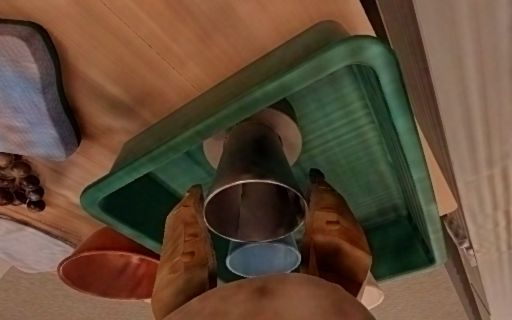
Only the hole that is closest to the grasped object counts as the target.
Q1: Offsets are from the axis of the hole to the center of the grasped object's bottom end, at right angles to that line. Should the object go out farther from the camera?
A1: Yes
